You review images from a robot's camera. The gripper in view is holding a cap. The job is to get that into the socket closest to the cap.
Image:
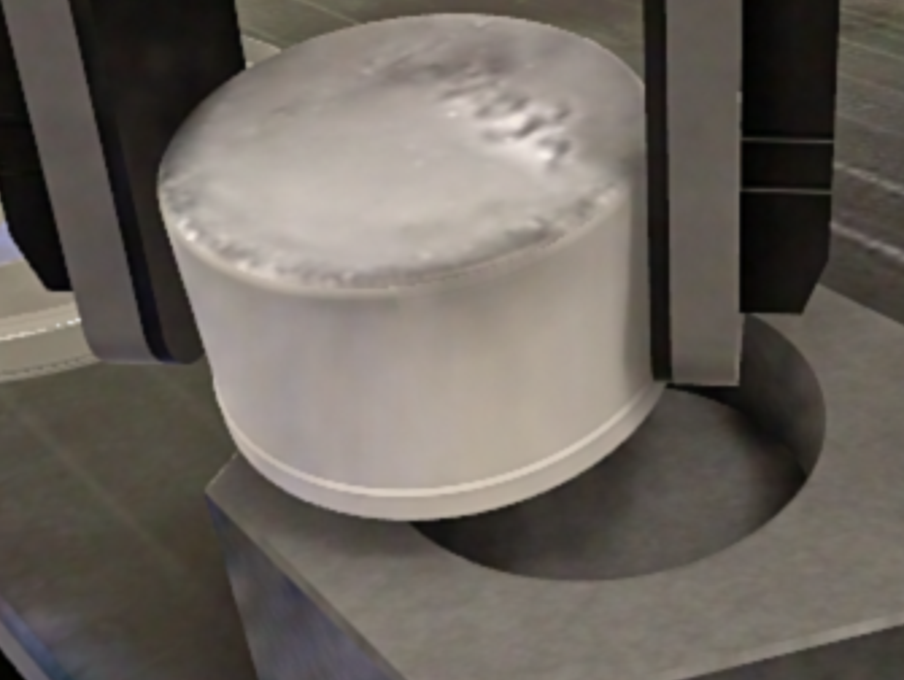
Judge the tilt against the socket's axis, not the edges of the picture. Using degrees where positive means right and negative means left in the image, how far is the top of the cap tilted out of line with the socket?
-2°
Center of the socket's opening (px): [602, 408]
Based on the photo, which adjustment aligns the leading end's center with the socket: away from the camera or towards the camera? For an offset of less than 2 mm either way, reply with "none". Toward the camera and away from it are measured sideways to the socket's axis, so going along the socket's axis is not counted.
Towards
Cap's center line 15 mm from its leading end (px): [430, 210]
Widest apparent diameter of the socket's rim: 454 px
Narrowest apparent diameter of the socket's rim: 295 px
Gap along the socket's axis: 0.0077 m
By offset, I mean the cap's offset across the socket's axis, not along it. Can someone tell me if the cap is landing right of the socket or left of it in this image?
It's landing left of it.
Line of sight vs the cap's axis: 47°
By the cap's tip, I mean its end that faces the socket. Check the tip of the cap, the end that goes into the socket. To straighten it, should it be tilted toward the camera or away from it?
Toward the camera
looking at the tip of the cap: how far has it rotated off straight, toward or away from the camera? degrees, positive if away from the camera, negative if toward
+7°
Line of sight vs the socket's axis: 50°
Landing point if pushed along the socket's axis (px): [464, 406]
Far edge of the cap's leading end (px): [450, 206]
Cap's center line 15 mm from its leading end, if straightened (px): [435, 198]
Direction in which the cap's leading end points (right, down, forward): [0.01, 0.79, 0.61]
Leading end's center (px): [455, 340]
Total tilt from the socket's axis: 7°
